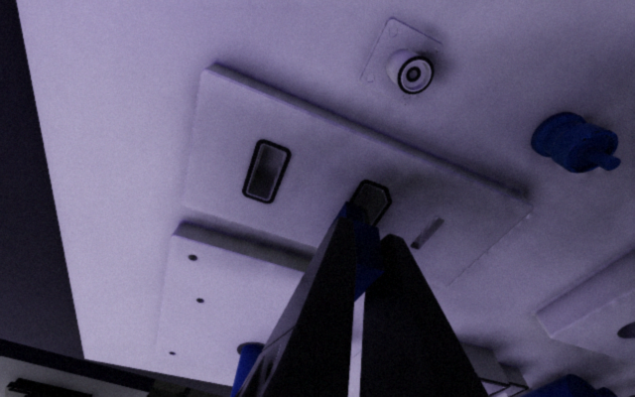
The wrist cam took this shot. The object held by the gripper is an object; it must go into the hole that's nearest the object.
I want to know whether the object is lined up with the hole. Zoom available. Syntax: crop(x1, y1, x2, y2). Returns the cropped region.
crop(270, 150, 420, 300)
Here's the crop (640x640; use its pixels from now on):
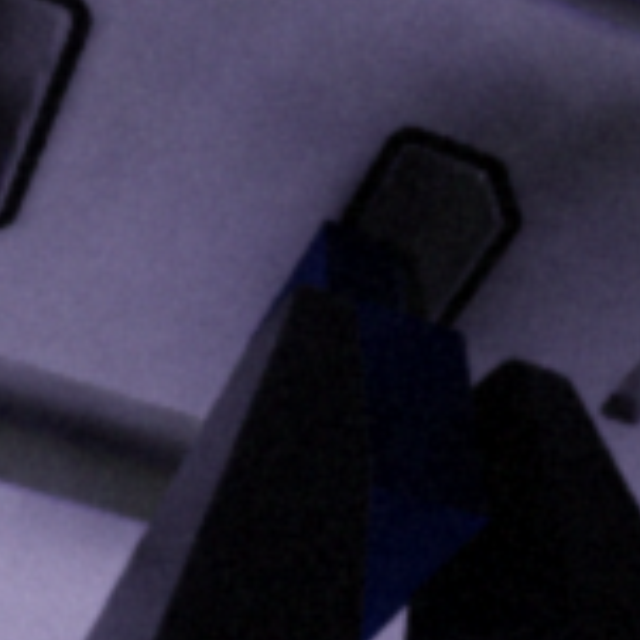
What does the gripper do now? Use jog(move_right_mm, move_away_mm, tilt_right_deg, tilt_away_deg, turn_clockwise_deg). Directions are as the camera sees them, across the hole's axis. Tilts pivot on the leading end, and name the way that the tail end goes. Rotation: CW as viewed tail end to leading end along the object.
jog(7.5, -2.5, 3, -6, 0)
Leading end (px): (326, 300)
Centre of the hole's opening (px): (409, 255)
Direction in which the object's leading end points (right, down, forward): [0.06, -0.66, 0.75]
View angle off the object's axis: 46 degrees
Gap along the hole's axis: 1.3 mm
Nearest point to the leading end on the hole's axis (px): (411, 264)
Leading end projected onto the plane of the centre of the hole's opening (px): (325, 291)
